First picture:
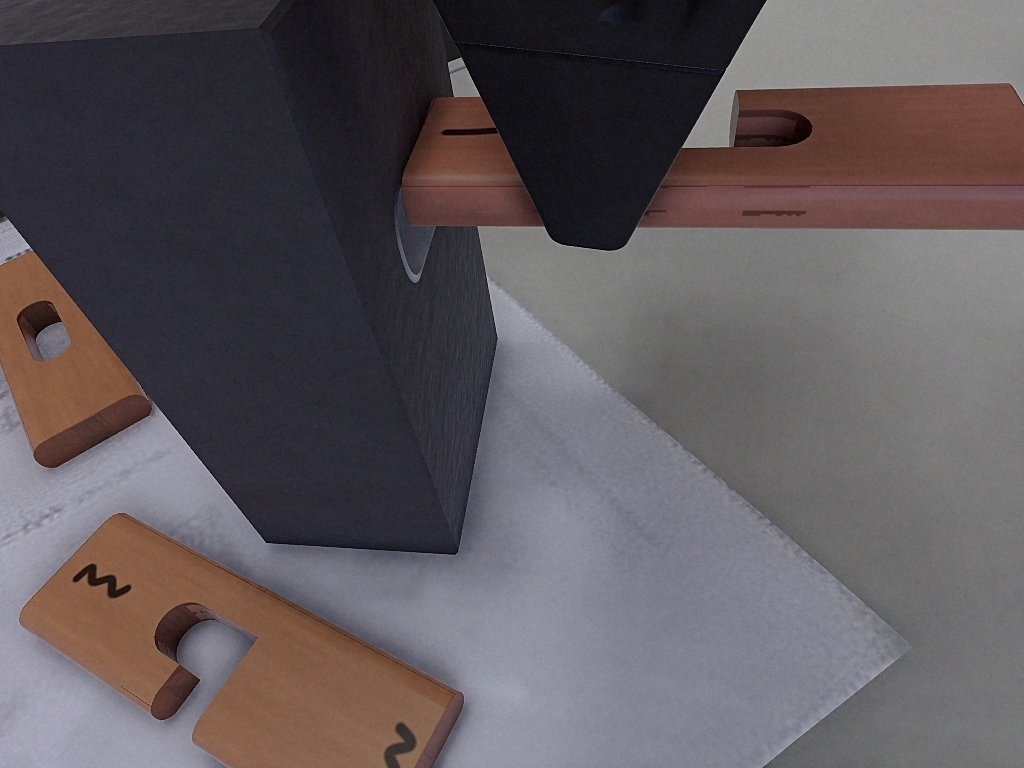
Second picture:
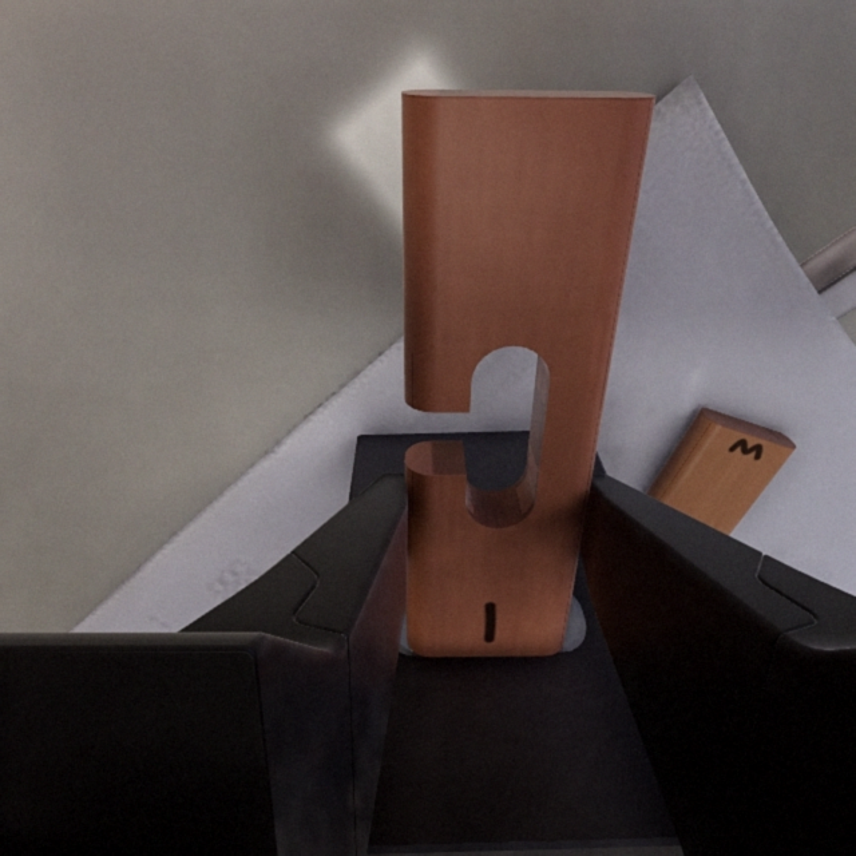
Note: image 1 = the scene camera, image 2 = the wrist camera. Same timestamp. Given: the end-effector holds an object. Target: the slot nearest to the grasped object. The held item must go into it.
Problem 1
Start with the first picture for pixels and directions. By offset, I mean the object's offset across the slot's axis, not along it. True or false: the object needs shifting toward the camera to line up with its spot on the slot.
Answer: False

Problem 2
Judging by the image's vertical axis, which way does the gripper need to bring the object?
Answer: Down

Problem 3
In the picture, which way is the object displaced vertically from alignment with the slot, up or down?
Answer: Up

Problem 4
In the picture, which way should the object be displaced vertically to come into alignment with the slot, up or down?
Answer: Down
